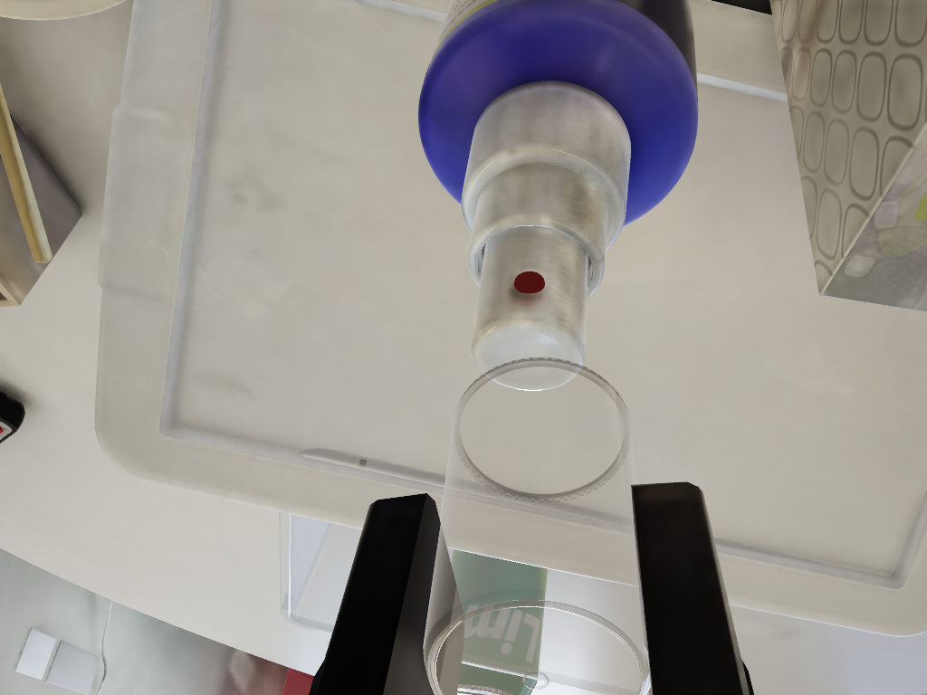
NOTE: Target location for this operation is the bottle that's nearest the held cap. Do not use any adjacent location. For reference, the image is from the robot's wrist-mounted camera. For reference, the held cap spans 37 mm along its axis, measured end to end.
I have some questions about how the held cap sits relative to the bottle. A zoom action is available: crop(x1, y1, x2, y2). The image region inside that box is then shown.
crop(280, 165, 810, 695)
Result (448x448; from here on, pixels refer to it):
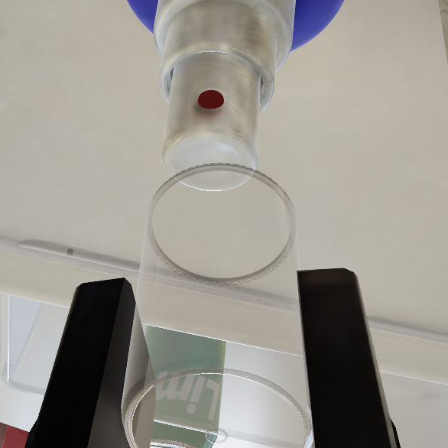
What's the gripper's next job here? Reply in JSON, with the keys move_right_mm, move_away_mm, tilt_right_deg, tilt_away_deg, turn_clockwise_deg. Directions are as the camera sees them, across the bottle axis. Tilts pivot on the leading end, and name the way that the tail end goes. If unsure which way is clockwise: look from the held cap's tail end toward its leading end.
{"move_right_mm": -3.1, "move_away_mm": 0.1, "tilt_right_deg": -3, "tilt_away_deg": 19, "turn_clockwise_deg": 0}
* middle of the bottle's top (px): [208, 164]
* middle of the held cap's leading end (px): [220, 225]
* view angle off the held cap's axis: 37 deg
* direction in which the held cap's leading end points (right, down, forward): [0.10, -0.52, 0.85]
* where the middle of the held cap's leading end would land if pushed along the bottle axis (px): [227, 166]
